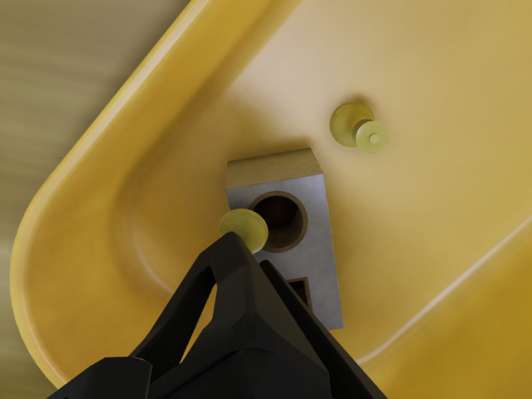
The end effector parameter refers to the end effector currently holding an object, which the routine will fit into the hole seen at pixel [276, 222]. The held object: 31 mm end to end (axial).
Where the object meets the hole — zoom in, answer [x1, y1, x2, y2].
[200, 130, 410, 340]
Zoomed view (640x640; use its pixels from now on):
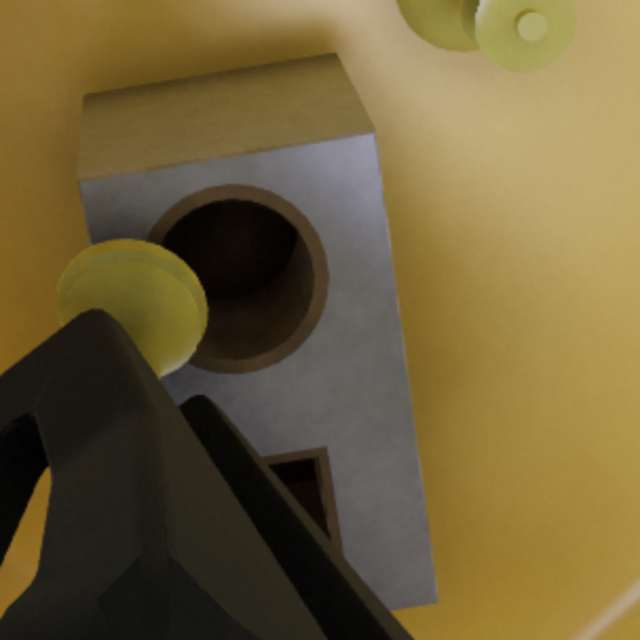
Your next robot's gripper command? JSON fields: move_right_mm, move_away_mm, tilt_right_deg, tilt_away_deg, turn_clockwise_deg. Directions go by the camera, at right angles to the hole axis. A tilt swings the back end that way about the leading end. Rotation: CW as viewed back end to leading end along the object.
{"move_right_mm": 10.9, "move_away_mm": 1.8, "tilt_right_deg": 7, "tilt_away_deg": -19, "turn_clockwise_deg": 0}
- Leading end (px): (132, 300)
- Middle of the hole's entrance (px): (233, 280)
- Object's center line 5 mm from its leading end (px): (128, 331)
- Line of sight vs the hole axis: 21°
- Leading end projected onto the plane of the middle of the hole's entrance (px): (132, 274)
